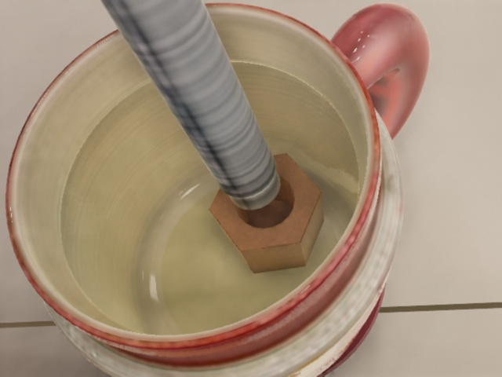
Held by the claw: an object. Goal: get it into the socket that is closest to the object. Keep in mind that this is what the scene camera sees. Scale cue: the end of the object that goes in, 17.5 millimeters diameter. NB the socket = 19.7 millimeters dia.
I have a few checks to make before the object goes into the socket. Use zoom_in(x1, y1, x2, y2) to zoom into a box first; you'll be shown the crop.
zoom_in(90, 0, 380, 290)
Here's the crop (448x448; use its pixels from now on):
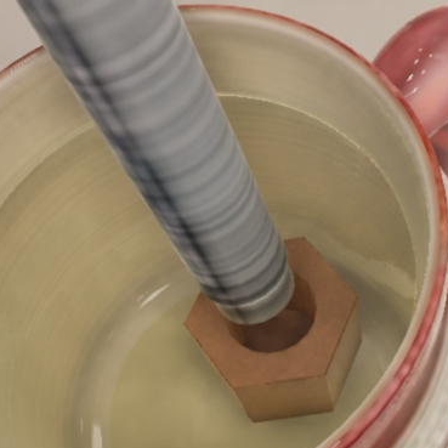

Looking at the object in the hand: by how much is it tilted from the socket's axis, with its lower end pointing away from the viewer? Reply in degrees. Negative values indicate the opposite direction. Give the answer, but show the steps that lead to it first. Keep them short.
If it were straight, the object would be seen about 27° from end-on
It's seen about 39° from end-on
Its back end leans 39 - 27 = 12° away from the viewer, so its lower end points toward the viewer
Final answer: -12

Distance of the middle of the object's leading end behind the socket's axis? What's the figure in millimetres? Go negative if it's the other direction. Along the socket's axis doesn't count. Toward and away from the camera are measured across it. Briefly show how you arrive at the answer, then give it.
Lower end at (257, 295), socket at (269, 309)
Gap along the axis ≈ 11.1 mm
Pushed straight in, it lands at (266, 317)
Its miss has a component of 6.7 px toward the viewer
Scale that way ≈ 4.3 px/mm
Offset = 6.7 / 4.3 = 1.6 mm
Final answer: -1.6
